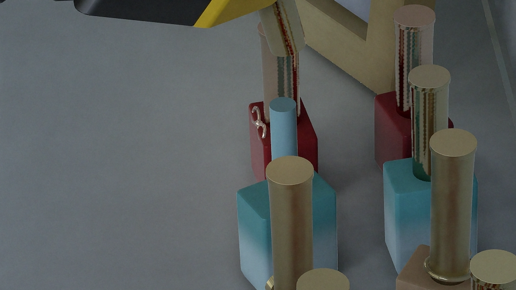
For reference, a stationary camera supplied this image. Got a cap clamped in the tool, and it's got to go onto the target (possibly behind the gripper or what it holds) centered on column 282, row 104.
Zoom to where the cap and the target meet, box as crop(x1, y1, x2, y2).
crop(180, 0, 400, 220)
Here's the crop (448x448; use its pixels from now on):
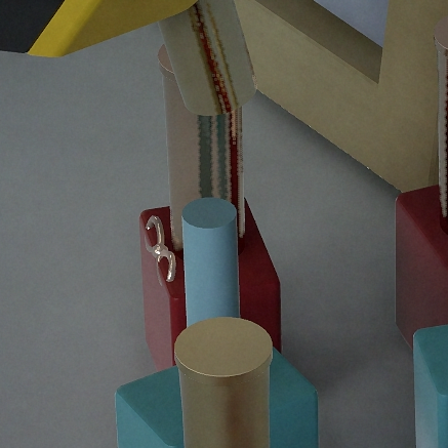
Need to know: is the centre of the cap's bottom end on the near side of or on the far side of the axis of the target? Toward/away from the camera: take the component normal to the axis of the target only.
Near side
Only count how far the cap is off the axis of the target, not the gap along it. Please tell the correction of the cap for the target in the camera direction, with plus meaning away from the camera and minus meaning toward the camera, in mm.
+5 mm
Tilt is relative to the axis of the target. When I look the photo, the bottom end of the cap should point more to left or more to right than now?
left
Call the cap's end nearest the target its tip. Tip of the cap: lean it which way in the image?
Left
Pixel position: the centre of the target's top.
(209, 212)
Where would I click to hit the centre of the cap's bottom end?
(220, 92)
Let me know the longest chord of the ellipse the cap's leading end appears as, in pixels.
76 px
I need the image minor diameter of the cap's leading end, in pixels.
41 px
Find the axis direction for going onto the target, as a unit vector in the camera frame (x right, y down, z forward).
[0.04, 0.81, 0.59]
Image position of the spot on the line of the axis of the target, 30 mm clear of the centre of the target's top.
(203, 63)
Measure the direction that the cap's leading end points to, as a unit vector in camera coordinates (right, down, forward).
[0.26, 0.77, 0.59]
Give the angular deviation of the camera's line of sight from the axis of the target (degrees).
55 degrees
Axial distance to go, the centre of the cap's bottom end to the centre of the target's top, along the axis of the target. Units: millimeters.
27 mm
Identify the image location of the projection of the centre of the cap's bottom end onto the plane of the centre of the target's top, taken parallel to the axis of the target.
(225, 228)
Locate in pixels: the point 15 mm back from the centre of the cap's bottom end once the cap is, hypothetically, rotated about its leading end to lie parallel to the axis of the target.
(217, 14)
